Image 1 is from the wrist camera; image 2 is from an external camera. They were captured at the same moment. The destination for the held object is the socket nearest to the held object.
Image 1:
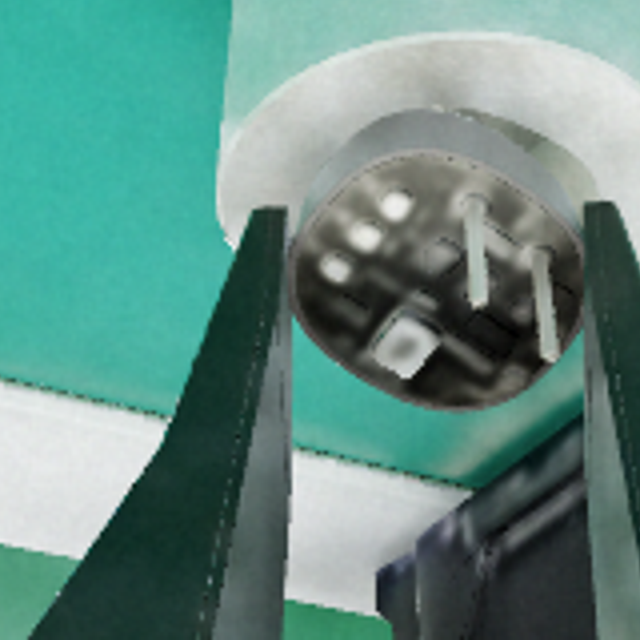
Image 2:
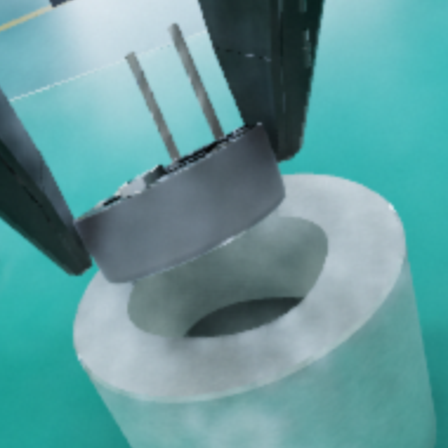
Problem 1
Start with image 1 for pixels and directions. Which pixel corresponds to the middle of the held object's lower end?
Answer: (440, 227)
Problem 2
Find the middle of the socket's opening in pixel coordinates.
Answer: (455, 202)
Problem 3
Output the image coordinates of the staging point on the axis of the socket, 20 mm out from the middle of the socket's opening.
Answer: (463, 376)
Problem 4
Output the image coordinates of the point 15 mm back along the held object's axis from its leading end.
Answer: (441, 312)
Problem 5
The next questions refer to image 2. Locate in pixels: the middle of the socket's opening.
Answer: (222, 274)
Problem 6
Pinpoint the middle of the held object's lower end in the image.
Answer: (195, 242)
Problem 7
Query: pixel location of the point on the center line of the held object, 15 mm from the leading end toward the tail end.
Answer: (148, 140)
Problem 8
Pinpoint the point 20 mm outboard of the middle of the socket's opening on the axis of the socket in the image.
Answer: (174, 148)
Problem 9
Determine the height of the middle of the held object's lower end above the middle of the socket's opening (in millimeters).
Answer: 5.1
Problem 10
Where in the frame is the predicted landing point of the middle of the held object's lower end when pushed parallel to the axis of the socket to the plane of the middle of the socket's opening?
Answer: (206, 270)
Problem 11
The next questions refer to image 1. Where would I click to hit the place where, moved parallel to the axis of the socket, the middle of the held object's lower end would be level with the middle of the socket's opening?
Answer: (438, 186)
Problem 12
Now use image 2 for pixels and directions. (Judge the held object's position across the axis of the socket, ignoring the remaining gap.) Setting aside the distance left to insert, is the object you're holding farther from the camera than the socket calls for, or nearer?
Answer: Farther
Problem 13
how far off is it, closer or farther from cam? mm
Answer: farther, 2.4 mm
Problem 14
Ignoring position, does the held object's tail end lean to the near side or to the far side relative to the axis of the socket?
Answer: Far side
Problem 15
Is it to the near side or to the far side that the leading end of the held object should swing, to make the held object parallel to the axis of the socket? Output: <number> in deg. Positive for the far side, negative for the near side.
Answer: 23
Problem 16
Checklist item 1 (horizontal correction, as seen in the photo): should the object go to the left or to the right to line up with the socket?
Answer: Right
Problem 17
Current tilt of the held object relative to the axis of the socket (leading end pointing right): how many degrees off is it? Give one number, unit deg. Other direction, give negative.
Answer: 3
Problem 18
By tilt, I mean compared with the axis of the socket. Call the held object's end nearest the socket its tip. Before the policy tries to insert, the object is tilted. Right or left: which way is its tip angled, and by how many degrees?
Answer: Right, 3 degrees
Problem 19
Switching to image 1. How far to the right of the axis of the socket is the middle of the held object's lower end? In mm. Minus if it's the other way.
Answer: -1.6
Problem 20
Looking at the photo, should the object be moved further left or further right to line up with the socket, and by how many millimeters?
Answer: Further right, 1.6 mm
